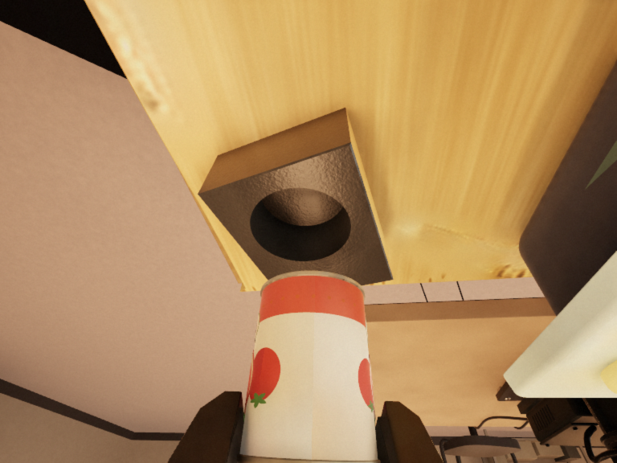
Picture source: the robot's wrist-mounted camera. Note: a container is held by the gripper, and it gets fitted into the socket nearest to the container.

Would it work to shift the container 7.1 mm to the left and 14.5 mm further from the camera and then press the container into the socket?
Not yet. That move goes the wrong way. Swing the container's tail end 9° nearer to the camera, pivoting on its leading end. Shift the container 7.1 mm to the left and 14.5 mm nearer to the camera. Then slide it straight in.
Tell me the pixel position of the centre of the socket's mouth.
[300, 229]
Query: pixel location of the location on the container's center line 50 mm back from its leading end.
[309, 432]
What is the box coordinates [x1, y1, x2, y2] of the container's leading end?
[260, 269, 364, 313]
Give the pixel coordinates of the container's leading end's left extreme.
[261, 292]
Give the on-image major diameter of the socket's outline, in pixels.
101 px
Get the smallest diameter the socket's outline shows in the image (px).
73 px
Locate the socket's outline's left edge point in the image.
[250, 226]
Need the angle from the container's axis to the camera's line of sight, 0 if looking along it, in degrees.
66°
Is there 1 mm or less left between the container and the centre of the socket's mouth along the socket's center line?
no
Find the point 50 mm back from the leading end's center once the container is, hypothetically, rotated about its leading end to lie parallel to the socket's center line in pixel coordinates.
[308, 429]
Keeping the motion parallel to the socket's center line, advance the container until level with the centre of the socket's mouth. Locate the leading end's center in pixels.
[313, 250]
